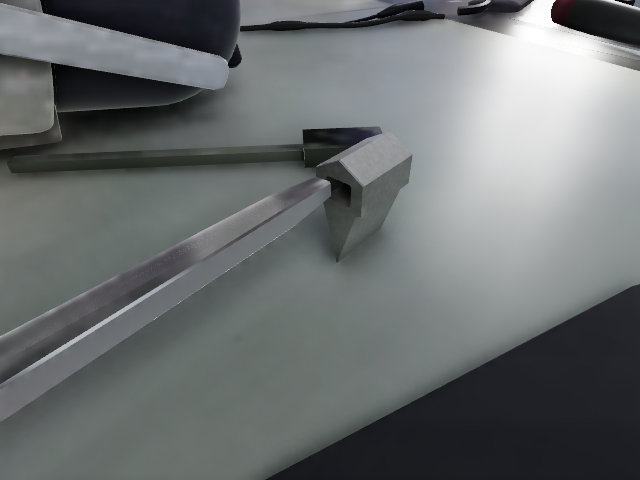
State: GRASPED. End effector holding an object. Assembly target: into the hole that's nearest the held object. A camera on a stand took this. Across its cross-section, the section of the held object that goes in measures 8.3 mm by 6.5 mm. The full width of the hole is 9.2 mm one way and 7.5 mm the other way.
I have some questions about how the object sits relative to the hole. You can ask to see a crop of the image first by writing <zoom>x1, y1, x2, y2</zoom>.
<zoom>250, 100, 400, 250</zoom>
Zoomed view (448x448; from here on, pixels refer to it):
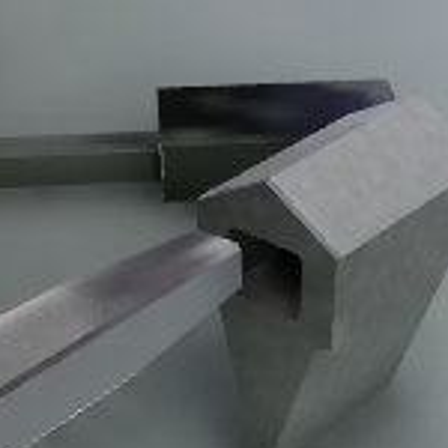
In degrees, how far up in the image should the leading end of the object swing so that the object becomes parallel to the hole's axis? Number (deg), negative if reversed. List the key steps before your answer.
Leading end at (218, 258)
10 mm back along its center line: (142, 303)
If it were straight, that would be at (143, 303)
The difference has a component of 0.6 px up in the image
At about 11.41 px/mm, that's 0.6 / 11.41 = 0.1 mm
Its tail end leans asin(0.1 / 10) = 1° that way, so its leading end points down in the image
Answer: 1
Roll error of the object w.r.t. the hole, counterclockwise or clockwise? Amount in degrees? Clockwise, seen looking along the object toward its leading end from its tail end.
counterclockwise, 4°
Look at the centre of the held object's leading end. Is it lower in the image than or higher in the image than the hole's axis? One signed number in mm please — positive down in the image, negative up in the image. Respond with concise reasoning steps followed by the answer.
Leading end at (218, 258), hole at (263, 273)
Gap along the axis ≈ 4.9 mm
Pushed straight in, it lands at (251, 238)
Its miss has a component of 36.2 px up in the image
Scale that way ≈ 10.51 px/mm
Offset = 36.2 / 10.51 = 3.4 mm
Answer: -3.4
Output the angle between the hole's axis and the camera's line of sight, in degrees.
49°
